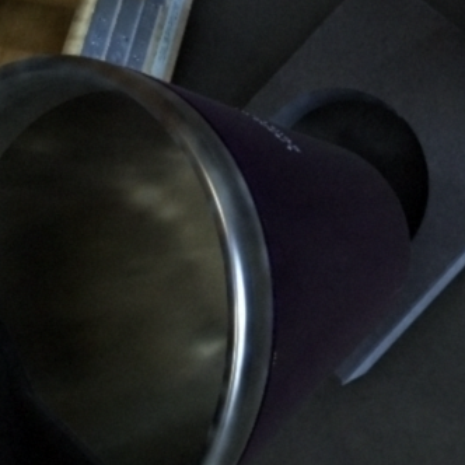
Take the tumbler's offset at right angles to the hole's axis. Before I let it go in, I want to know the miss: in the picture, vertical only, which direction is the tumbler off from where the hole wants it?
Down
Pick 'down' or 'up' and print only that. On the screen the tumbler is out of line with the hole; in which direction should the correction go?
up
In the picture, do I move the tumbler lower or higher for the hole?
Move it higher in the picture.
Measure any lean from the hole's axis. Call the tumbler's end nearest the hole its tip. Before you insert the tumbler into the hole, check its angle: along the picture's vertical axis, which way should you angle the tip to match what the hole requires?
Down
